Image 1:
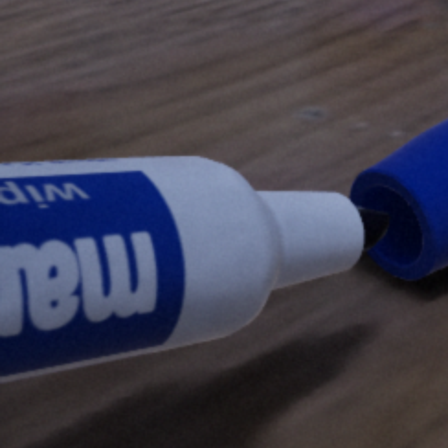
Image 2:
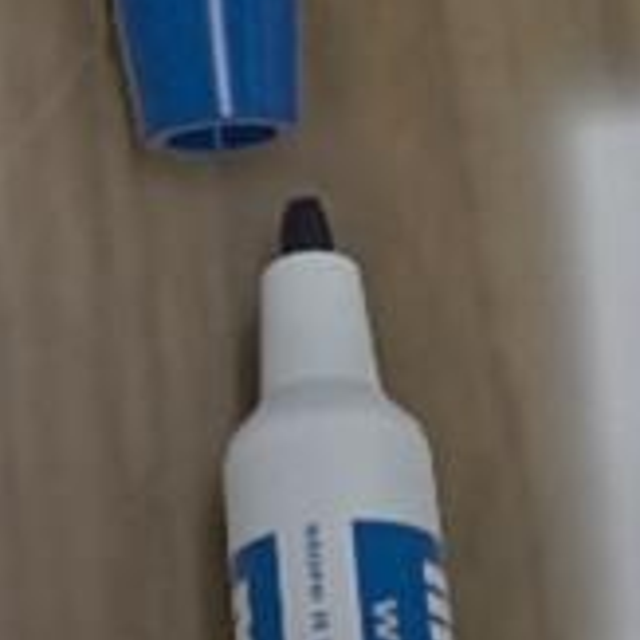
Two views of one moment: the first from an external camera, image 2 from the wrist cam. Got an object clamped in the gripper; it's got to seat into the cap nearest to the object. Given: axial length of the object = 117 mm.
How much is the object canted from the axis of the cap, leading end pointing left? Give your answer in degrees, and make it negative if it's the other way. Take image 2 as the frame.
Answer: -1
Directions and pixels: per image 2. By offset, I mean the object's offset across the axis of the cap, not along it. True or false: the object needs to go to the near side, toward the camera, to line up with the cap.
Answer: False
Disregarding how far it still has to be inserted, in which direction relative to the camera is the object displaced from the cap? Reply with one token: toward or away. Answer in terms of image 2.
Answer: toward
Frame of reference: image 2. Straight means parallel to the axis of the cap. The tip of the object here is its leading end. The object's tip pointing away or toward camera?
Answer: away
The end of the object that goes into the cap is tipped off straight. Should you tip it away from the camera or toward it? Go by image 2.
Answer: toward
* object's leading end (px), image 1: (386, 229)
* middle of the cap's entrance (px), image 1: (390, 226)
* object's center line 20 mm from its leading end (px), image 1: (254, 246)
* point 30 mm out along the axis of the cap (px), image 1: (198, 329)
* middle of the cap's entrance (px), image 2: (221, 137)
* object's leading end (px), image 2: (296, 192)
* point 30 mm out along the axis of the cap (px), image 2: (252, 452)
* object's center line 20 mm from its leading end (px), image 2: (314, 389)
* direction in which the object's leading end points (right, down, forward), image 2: [-0.06, -0.91, 0.41]
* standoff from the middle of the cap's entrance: 7 mm
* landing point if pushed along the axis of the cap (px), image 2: (288, 118)
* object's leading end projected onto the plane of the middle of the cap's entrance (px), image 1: (427, 207)
